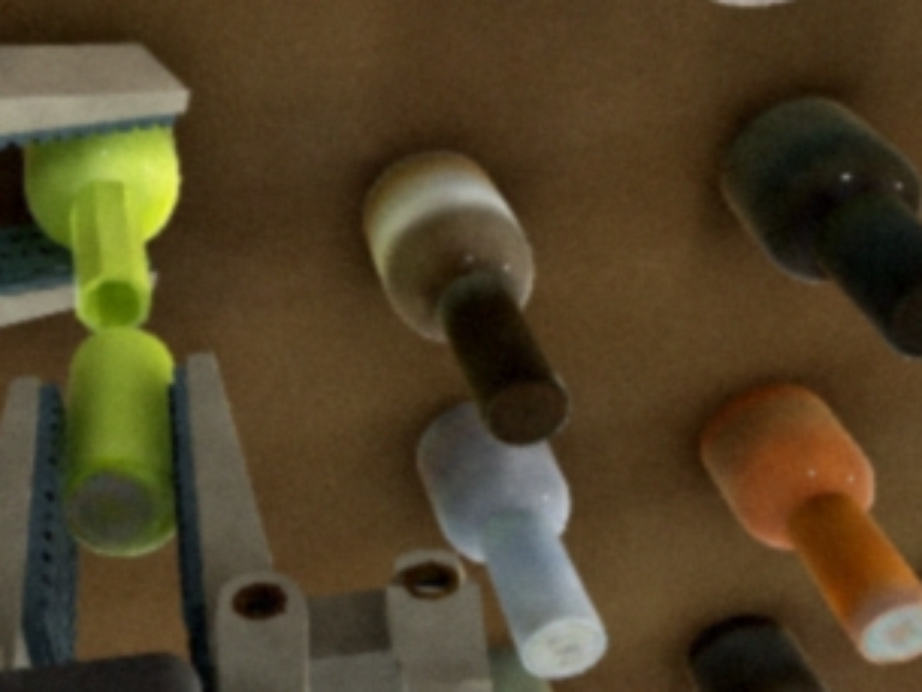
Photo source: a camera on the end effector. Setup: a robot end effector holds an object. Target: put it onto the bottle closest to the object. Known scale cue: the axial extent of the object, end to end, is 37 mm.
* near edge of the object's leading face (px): (117, 325)
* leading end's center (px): (122, 370)
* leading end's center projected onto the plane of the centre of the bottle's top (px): (116, 321)
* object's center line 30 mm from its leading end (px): (122, 481)
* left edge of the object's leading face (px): (70, 374)
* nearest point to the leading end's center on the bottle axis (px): (118, 352)
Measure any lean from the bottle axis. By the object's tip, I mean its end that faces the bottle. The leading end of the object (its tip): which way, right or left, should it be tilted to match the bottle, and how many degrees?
Left, 3°
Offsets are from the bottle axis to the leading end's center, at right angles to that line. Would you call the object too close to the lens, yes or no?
No
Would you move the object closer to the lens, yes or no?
Yes
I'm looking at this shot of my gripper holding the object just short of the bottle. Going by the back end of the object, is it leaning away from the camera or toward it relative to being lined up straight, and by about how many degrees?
Toward the camera, 3°
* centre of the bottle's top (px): (113, 304)
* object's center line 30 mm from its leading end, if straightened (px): (135, 490)
